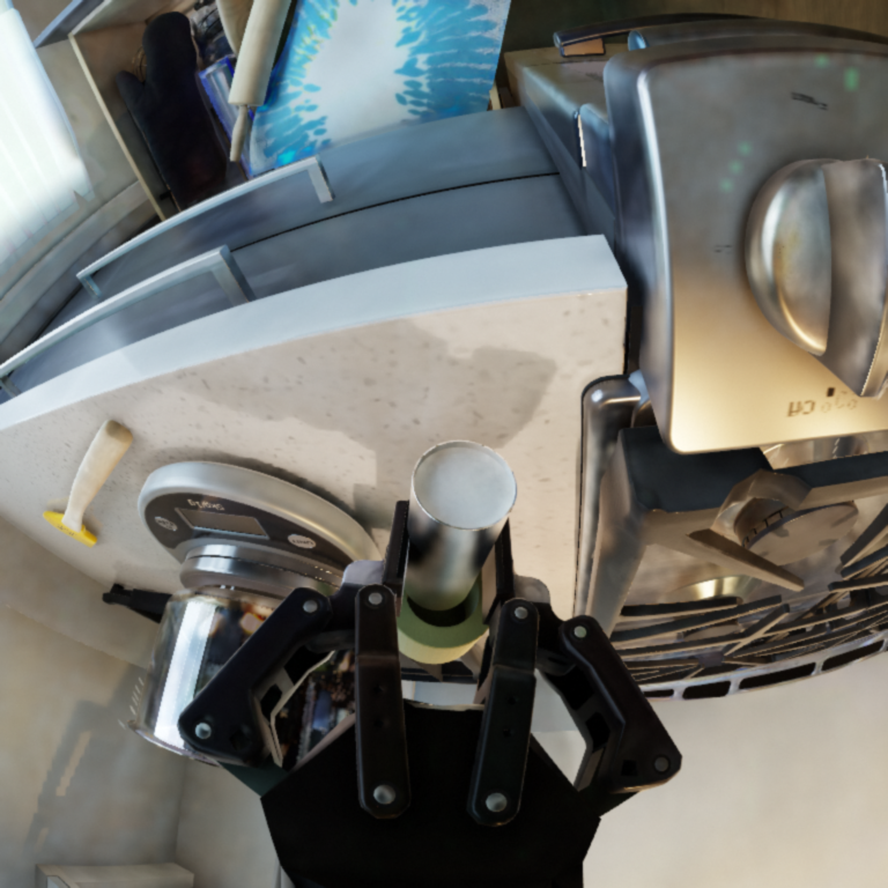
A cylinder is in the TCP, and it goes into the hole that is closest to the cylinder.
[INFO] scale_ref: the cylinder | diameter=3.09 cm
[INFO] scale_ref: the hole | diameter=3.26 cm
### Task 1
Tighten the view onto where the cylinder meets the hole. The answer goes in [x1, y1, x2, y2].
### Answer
[260, 440, 520, 700]
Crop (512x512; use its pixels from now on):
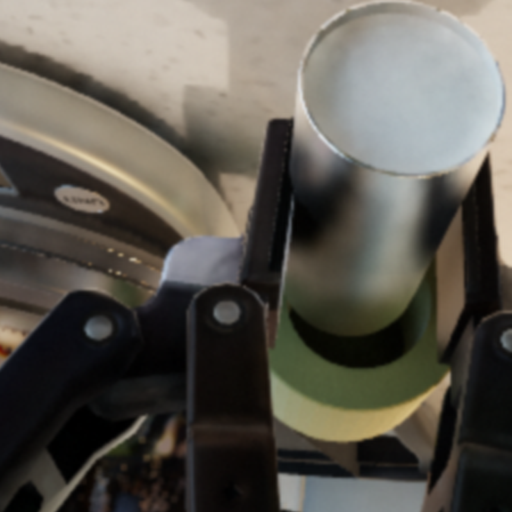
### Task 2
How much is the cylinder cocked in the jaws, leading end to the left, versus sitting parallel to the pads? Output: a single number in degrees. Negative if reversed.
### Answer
0
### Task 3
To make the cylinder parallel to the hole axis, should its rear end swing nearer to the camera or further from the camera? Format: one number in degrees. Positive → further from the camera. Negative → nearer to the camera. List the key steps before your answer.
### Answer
If it were straight, the cylinder would be seen about 21° from end-on
It's seen about 21° from end-on
Its rear end leans 21 - 21 = 0°
So: 0
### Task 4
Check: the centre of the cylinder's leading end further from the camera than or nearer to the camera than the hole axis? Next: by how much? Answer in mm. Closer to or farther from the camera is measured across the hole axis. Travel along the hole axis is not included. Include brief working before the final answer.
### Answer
Leading end at (348, 270), hole at (359, 298)
Gap along the axis ≈ 1.6 mm
Pushed straight in, it lands at (347, 273)
Its miss has a component of 20.4 px further from the camera
Scale that way ≈ 4.14 px/mm
Offset = 20.4 / 4.14 = 4.9 mm
So: 4.9 mm further
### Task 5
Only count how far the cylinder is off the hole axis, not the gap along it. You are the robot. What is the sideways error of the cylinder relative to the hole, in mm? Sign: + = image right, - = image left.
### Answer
-4.4 mm
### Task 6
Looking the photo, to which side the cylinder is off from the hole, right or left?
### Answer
Left
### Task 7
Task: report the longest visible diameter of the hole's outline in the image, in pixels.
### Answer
145
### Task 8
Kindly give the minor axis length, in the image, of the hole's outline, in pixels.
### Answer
135
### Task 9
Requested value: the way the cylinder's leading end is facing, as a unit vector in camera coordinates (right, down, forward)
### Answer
[-0.12, 0.60, 0.79]
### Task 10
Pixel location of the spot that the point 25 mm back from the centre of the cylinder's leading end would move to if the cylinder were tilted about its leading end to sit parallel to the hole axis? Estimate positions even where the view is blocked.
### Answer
(361, 228)
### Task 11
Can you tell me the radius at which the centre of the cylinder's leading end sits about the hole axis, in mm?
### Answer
6.6
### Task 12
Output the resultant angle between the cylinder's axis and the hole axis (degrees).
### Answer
0
